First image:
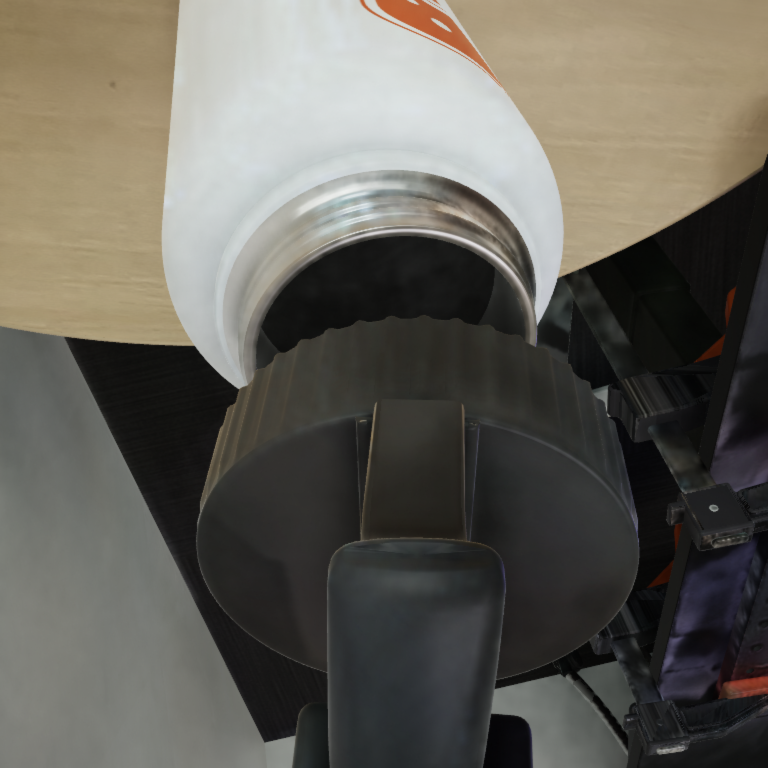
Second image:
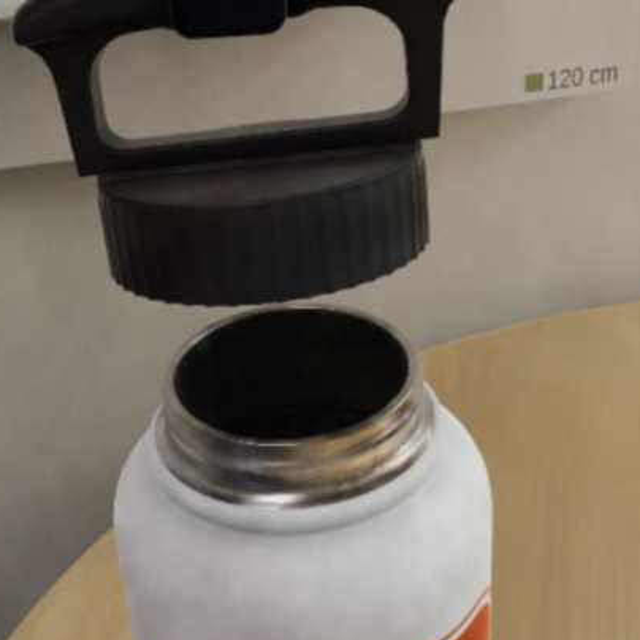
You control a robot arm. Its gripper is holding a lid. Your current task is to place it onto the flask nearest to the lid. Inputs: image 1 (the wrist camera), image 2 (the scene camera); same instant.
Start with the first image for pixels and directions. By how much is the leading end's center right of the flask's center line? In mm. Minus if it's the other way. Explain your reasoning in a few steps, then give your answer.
Leading end at x=417, y=473, flask at x=393, y=358
Gap along the axis ≈ 29.9 mm
Pushed straight on, it lands at x=390, y=367
Its miss has a component of 5.0 px left
Scale that way ≈ 5.13 px/mm
Offset = 5.0 / 5.13 = 1.0 mm
Final answer: -1.0

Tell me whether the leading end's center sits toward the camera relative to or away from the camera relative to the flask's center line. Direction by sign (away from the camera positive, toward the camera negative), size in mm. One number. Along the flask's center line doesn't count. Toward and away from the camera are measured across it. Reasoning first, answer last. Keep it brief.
The first image: leading end at x=417, y=473, flask at x=393, y=358
The second image: leading end at x=269, y=251, flask at x=289, y=367
Let g be the gap along the axis, d the offset away from the first image's camera, and s the offset to the right in the first image
s ≈ -1.0 mm
In the first image it looks 20.1 mm out along the axis: 0.62 g + 0.79 d = 20.1
In the second image it looks 25.2 mm out along the axis: 0.83 g - 0.07 d - 0.55 s = 25.2
Solving: g = 29.9 mm, d = 2.0 mm
Final answer: +2.0
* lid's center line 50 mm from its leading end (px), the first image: x=409, y=756
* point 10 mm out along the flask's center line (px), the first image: x=401, y=390
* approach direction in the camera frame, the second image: [0.09, 0.82, 0.56]
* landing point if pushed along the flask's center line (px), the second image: x=279, y=366

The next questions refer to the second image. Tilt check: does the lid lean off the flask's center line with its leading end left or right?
right
